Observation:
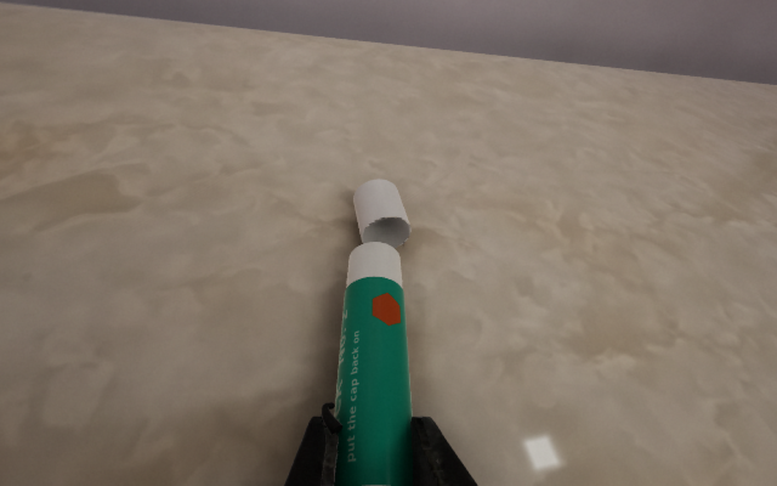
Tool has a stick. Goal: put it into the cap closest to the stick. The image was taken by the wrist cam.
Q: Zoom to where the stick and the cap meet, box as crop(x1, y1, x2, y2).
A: crop(250, 136, 600, 486)
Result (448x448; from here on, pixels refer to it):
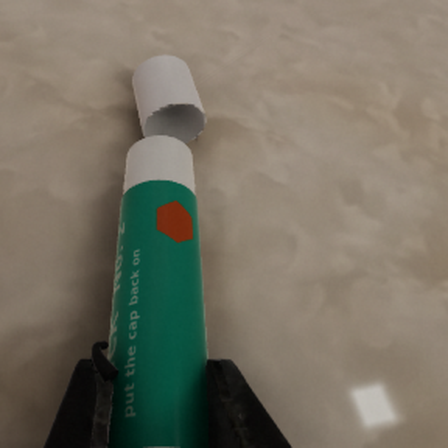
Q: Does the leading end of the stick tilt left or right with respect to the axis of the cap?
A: Right
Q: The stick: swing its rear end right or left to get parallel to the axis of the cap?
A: Right
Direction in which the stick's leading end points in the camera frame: [-0.02, -0.69, 0.72]
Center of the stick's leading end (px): (159, 158)
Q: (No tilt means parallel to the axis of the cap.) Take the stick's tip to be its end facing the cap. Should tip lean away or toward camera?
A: toward
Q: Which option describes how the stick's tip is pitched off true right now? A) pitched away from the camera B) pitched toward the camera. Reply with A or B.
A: A
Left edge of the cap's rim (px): (144, 134)
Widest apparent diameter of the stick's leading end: 65 px
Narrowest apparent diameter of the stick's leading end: 45 px
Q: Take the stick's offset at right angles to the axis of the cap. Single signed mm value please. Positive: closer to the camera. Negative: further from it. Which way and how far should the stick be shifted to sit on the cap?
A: -3.6
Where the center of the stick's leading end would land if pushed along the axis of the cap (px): (151, 124)
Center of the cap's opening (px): (174, 126)
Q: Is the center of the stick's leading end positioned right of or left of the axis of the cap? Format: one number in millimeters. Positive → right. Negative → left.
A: -6.4
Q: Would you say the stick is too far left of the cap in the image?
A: Yes
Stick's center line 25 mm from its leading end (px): (159, 235)
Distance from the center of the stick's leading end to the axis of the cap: 7.3 mm
